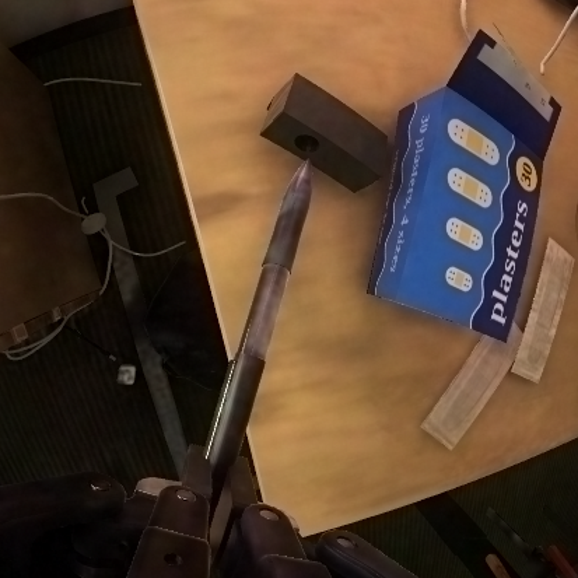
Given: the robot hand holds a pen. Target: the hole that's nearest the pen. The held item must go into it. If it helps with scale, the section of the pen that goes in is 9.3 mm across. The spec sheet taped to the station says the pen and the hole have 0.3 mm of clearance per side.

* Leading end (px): (308, 159)
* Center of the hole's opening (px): (306, 143)
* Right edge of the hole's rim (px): (319, 147)
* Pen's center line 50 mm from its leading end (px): (276, 268)
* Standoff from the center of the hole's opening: 8.7 mm
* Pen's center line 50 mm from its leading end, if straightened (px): (281, 265)
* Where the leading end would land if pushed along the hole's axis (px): (312, 145)
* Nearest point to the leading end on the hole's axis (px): (303, 157)
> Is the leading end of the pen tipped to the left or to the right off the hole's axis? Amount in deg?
Right, 1.4°
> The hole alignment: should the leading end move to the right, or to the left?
Left
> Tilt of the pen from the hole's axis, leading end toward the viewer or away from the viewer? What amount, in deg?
Toward, 3.9°
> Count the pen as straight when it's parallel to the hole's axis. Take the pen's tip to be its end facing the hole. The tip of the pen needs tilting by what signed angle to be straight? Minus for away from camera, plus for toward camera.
-3.9°
